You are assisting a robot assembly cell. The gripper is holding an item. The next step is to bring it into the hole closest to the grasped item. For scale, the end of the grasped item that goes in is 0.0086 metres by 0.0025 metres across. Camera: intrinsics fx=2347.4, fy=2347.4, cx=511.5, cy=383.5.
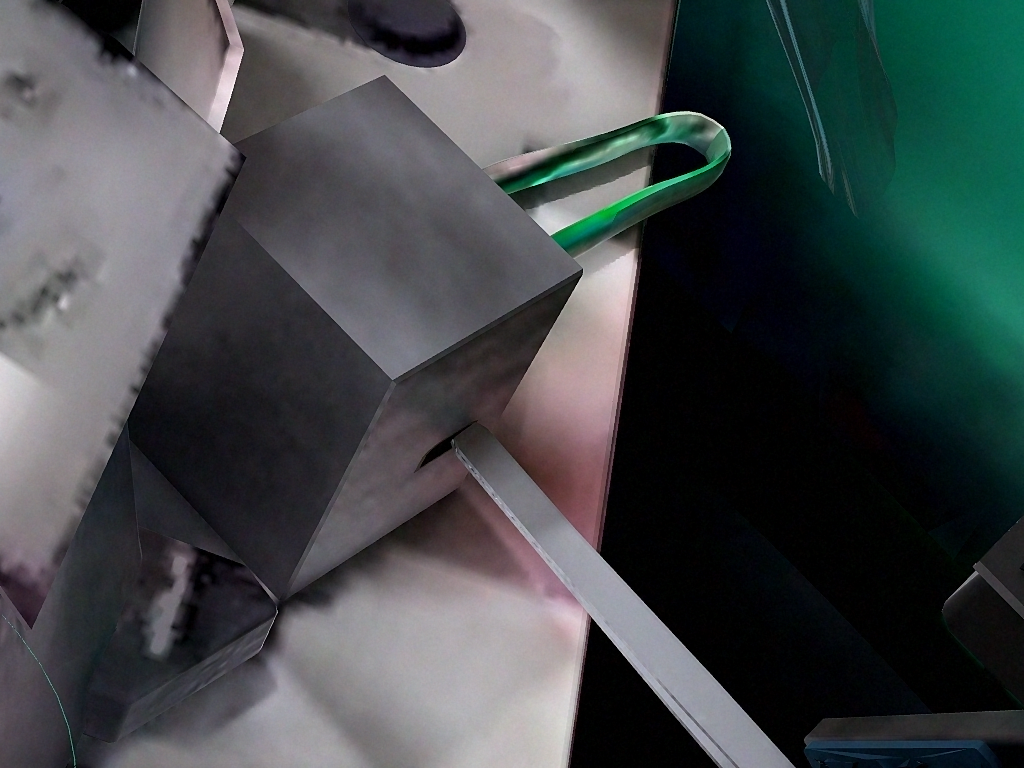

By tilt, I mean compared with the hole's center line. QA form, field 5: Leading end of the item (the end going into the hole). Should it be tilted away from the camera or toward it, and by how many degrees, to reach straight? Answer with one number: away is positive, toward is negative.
9.0°
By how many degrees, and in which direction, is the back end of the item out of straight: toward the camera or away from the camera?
9.0°, away from the camera
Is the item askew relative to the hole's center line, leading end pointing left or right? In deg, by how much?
right, 2.5°
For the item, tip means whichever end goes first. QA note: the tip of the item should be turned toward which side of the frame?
Left
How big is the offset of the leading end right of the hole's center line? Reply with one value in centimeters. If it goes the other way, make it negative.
0.37
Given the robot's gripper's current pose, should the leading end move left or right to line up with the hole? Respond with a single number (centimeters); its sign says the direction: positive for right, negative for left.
-0.37
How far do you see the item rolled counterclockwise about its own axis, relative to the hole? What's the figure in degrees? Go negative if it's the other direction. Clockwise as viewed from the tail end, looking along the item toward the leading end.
-0.8
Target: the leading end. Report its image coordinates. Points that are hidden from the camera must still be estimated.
(463, 431)
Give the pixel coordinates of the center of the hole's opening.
(446, 444)
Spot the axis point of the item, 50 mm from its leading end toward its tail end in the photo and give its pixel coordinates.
(657, 648)
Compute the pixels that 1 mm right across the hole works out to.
5.8
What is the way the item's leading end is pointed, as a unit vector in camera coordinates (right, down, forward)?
[-0.67, -0.74, 0.10]
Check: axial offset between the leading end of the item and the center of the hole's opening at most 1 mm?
yes
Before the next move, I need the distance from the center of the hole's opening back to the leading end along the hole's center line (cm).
0.05 cm
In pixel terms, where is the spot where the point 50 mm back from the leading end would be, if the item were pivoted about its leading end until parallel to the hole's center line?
(665, 637)
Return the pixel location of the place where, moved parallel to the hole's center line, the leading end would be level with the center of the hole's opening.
(461, 429)
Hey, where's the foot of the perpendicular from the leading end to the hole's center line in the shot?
(449, 447)
